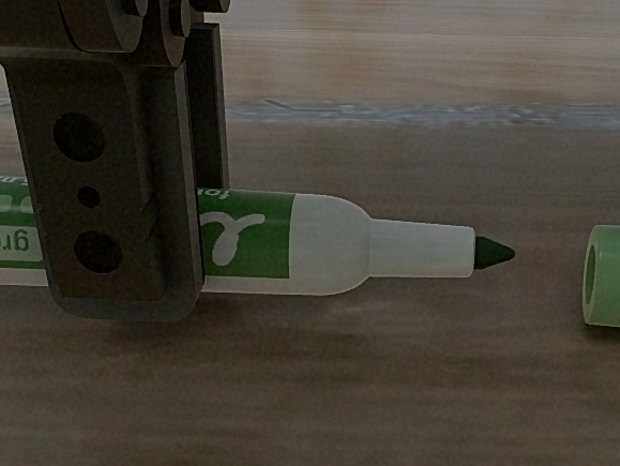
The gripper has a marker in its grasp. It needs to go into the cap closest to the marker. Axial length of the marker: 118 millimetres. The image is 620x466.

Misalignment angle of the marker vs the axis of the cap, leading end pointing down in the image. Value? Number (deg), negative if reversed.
-1

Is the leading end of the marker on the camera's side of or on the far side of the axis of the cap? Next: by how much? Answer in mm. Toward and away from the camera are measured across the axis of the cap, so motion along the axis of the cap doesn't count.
1 mm to the camera's side

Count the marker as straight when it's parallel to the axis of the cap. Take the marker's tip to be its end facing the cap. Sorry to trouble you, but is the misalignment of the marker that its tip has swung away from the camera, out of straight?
Yes

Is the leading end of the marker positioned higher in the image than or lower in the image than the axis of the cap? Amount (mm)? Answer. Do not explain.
3 mm higher

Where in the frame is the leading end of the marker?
(514, 254)

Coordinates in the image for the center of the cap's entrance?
(590, 274)

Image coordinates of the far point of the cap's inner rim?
(586, 274)

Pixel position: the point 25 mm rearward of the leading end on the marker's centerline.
(357, 247)

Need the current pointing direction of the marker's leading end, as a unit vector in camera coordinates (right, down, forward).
[1.00, 0.05, -0.02]

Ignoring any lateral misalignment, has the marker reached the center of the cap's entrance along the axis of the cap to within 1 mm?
no

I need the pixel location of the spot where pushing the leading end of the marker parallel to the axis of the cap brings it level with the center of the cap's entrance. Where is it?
(592, 258)
